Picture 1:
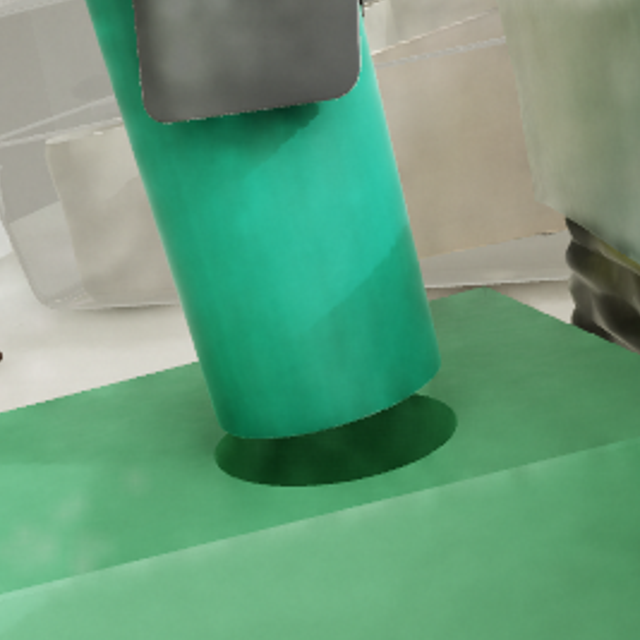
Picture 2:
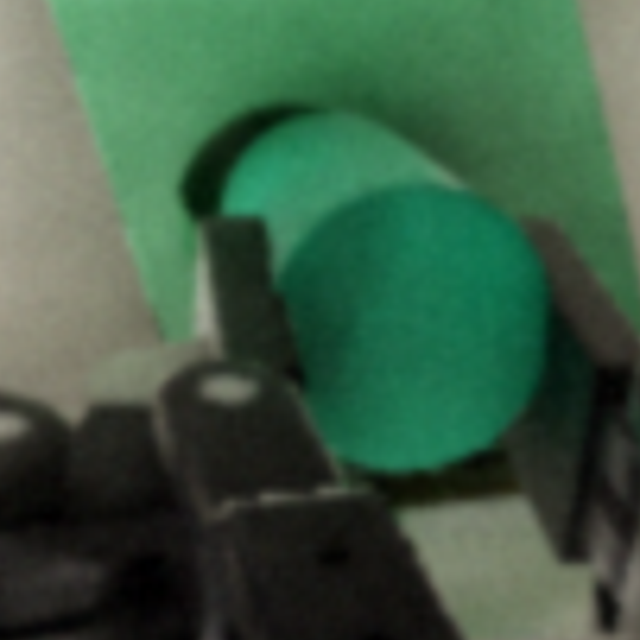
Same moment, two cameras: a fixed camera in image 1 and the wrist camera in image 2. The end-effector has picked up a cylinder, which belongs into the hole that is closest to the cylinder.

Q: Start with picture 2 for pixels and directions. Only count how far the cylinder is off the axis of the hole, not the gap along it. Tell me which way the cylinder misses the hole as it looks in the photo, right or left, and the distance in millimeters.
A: Right, 4.9 millimeters

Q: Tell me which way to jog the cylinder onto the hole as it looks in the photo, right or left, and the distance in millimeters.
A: Left, 4.9 millimeters

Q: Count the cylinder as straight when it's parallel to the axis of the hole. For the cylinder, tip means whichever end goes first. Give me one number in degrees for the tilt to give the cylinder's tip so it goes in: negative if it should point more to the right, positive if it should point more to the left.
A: -4°

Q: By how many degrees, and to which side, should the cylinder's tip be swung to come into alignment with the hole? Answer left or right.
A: 4 degrees, right

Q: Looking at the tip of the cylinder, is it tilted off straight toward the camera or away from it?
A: Away

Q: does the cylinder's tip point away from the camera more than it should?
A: yes

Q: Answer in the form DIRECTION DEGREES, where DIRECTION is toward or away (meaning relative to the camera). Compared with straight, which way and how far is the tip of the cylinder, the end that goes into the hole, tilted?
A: away 6
